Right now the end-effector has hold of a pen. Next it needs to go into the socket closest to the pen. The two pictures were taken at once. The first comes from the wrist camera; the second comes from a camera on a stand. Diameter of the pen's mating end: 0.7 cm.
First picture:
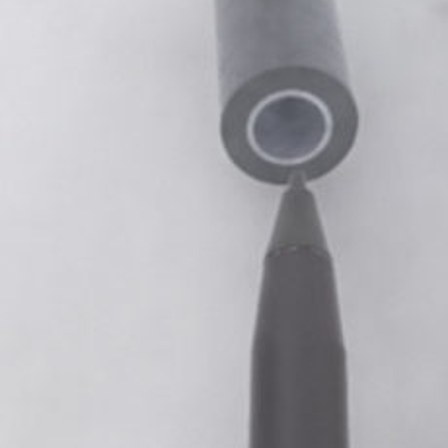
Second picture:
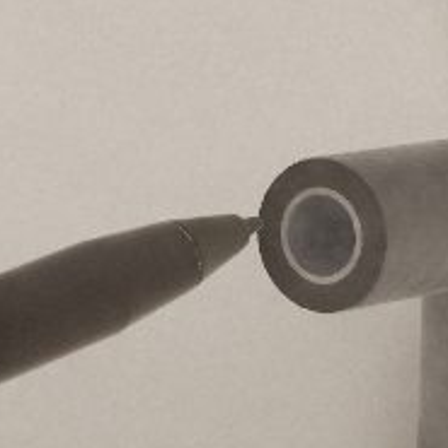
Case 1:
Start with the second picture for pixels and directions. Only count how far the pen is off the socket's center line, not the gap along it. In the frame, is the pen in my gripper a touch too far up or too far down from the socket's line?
up
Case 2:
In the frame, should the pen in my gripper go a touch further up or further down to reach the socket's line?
down
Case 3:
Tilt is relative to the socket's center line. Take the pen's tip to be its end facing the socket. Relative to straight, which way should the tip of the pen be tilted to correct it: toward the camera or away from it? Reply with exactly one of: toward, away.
away
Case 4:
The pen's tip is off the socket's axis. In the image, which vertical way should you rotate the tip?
Down
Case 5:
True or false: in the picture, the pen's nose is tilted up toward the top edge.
True
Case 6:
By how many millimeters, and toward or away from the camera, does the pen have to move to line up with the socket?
1.6 mm away from the camera.
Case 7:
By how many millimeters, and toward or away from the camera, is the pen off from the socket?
1.6 mm toward the camera.
